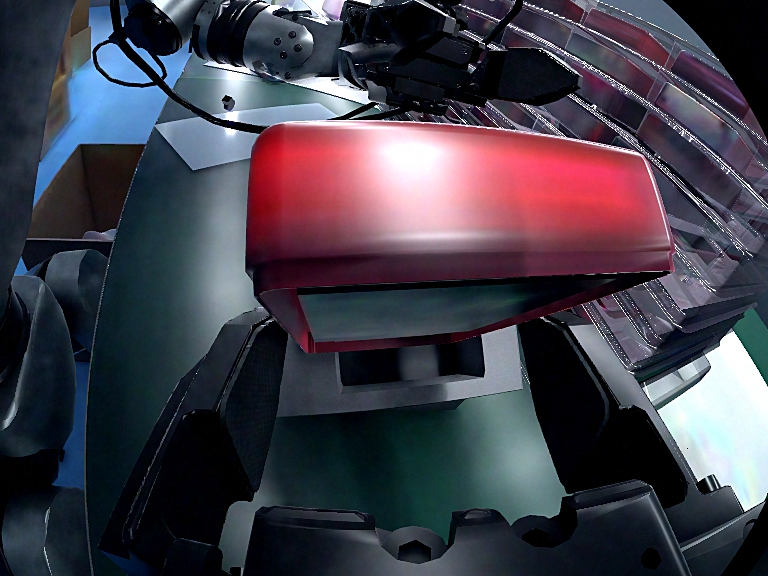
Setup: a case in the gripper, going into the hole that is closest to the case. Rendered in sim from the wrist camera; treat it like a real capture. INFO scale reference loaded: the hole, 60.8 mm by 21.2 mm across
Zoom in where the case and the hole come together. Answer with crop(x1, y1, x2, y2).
crop(200, 60, 630, 490)
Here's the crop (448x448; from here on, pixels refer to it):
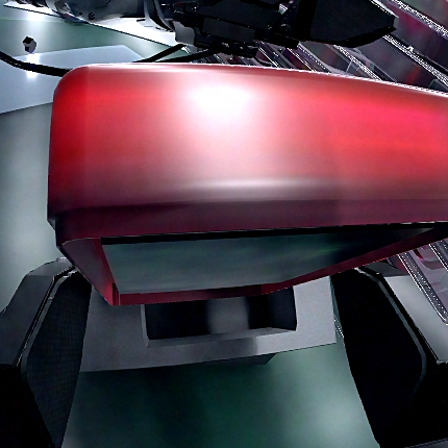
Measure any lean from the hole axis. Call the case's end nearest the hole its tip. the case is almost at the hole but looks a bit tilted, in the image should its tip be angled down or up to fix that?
its tip should be angled up.
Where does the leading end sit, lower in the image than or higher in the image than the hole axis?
Higher
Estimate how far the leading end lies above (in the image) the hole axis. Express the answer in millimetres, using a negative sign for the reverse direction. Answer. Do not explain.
14.2
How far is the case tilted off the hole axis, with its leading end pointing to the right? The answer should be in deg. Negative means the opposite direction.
-4
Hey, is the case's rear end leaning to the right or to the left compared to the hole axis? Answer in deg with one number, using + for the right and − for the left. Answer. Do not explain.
4
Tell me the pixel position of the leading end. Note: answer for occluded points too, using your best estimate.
(186, 275)
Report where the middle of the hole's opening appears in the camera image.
(220, 313)
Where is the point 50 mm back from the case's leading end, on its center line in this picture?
(212, 250)
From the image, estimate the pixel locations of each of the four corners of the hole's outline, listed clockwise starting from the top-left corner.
(139, 292), (292, 278), (297, 330), (144, 348)
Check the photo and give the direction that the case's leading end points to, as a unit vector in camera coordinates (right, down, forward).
[-0.15, 0.22, 0.96]
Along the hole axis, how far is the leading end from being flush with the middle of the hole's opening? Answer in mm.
Hard to tell when looking along the axis: roughly 0 to 14 mm. A look from the side would help.
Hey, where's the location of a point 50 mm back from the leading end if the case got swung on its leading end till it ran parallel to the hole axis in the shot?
(199, 259)
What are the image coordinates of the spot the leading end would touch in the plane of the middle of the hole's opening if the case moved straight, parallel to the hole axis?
(185, 276)
